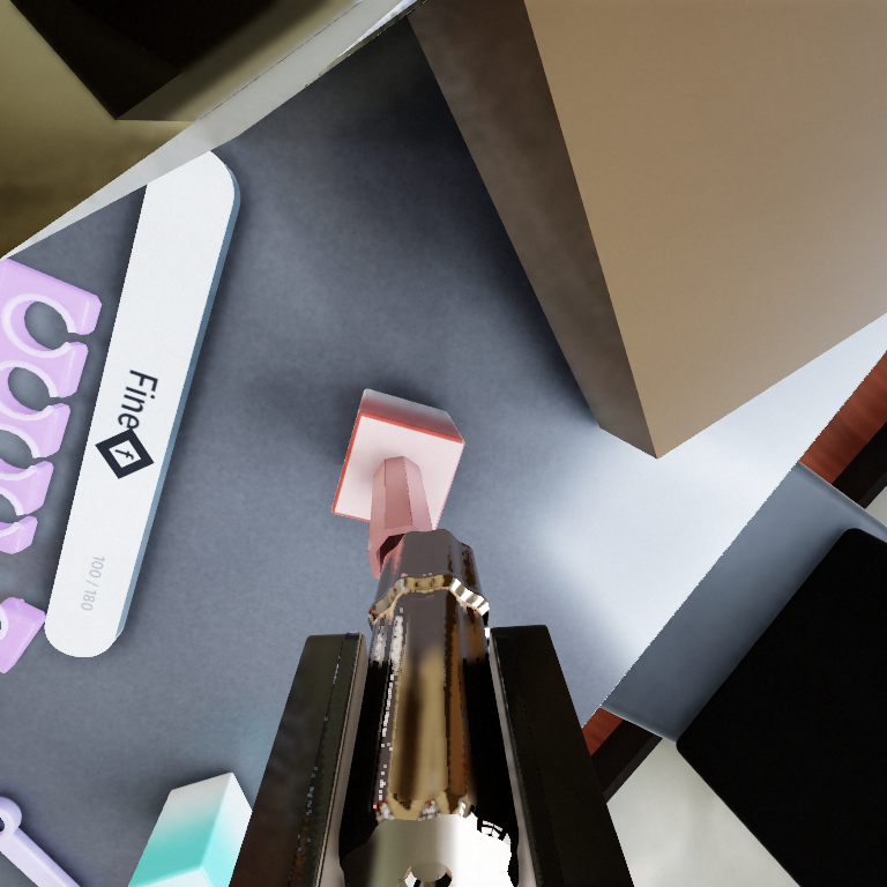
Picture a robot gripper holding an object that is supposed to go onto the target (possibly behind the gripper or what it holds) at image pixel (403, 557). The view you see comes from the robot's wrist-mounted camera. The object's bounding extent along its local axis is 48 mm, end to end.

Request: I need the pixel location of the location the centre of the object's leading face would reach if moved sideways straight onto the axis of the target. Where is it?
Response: (404, 570)
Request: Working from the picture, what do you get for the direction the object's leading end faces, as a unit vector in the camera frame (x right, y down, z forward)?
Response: [-0.02, -0.29, 0.96]
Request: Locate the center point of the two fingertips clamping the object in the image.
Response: (429, 688)
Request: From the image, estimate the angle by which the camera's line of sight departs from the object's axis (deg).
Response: 32
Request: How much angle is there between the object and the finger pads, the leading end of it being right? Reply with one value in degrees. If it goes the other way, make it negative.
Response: 1
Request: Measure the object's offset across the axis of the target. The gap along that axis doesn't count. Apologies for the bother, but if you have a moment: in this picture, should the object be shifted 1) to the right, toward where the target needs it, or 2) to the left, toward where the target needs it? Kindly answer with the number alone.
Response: 2
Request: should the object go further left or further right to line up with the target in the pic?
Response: further left
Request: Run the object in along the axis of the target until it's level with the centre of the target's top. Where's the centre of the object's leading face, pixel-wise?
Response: (428, 557)
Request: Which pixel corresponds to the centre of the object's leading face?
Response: (430, 570)
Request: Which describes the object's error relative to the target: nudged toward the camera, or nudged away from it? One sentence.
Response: It's nudged away from the camera.
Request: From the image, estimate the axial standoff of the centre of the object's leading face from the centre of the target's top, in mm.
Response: 4
